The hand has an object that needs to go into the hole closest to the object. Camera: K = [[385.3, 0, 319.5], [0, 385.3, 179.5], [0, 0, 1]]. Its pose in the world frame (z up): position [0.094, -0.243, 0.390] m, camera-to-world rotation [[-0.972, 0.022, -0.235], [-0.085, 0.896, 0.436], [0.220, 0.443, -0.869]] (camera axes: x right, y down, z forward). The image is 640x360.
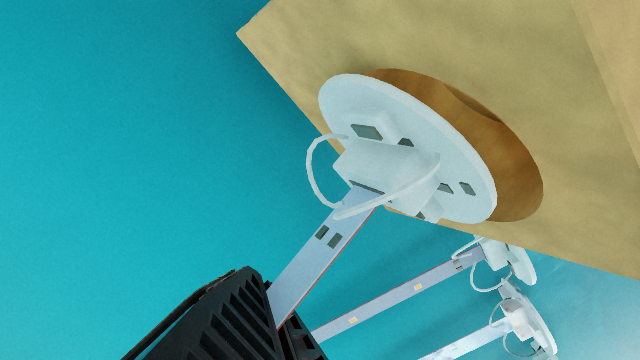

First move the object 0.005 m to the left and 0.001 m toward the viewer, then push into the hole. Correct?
Not yet. That move goes the wrong way. Tilt the object's back end 3° toward the viewer, pivoting on its leading end. Shift the object 0.005 m to the right and 0.001 m toward the viewer. Then slide it straight in.
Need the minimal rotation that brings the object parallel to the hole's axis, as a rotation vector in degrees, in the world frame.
[3, -2, -2]
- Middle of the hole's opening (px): (433, 152)
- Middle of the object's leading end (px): (402, 149)
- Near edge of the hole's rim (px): (479, 102)
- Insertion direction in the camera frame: [0.63, -0.73, 0.25]
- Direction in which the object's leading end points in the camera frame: [0.64, -0.75, 0.19]
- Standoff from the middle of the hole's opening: 0.003 m
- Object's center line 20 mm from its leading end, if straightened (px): (343, 223)
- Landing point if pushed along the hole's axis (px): (411, 138)
